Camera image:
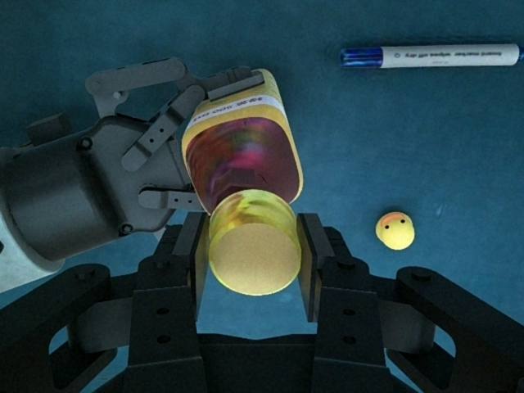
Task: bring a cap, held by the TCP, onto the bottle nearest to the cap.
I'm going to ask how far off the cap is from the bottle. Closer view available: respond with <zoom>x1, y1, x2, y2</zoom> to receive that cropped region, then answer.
<zoom>140, 90, 330, 280</zoom>
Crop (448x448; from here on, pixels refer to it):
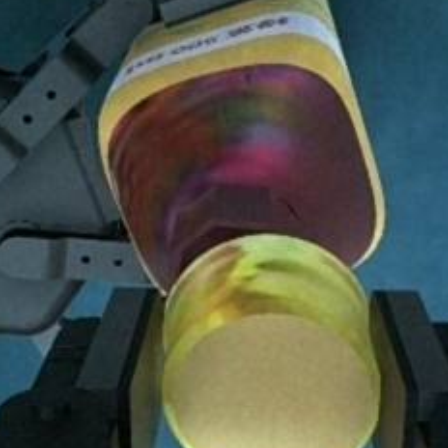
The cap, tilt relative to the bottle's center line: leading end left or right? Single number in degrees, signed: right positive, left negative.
-1
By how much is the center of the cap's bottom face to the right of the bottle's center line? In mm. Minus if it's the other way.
5.8
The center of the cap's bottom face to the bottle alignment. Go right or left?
left
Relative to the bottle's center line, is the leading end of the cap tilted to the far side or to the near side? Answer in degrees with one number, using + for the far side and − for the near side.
1
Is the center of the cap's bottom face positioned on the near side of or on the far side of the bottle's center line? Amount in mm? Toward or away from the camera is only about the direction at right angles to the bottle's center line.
near side, 6.6 mm
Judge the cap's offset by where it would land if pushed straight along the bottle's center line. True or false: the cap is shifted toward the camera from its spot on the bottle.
True
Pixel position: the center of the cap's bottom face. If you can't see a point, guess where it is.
(267,326)
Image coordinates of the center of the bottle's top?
(235,283)
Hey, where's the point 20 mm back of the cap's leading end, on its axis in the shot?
(269,391)
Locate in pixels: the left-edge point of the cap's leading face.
(163,324)
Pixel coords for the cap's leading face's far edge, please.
(263,415)
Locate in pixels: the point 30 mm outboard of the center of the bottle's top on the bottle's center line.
(230,364)
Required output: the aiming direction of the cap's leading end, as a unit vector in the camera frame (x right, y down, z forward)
[-0.03, -0.40, 0.92]
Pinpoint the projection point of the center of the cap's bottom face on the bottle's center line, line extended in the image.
(230,361)
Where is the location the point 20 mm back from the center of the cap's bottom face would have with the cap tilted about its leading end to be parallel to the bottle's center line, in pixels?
(267,392)
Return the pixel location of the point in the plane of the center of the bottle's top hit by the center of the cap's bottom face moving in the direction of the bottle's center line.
(267,252)
